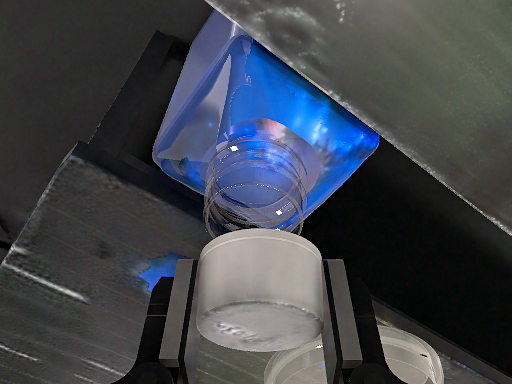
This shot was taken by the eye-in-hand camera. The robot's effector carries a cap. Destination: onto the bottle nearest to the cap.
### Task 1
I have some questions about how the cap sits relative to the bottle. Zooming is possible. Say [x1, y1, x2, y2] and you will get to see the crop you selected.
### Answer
[90, 114, 360, 384]
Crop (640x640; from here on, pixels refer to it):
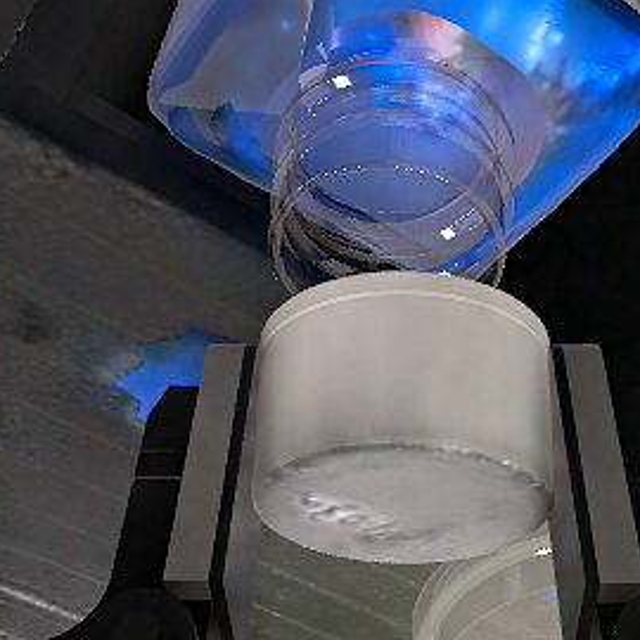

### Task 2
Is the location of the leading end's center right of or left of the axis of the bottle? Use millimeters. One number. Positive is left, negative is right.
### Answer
-3.1

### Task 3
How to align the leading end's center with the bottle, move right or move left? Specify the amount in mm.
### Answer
left, 3.1 mm

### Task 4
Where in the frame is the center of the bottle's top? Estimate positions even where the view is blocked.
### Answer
[386, 258]

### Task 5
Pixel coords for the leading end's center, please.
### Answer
[404, 351]

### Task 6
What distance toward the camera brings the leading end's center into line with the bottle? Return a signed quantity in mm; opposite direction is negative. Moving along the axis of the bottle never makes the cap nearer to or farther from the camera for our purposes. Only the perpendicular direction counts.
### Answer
9.7

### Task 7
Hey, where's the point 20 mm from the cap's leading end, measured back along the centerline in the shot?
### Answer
[402, 485]

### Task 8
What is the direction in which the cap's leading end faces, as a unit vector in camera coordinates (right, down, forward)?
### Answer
[0.02, -0.78, 0.63]

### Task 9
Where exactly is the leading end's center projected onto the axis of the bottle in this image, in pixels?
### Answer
[383, 300]

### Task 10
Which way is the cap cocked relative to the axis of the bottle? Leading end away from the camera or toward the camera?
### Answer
toward

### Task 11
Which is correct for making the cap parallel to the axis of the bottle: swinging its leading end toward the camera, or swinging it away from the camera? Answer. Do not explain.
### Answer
away

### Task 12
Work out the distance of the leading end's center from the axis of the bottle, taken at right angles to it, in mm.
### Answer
10.1 mm

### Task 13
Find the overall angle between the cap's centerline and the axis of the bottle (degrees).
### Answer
14°
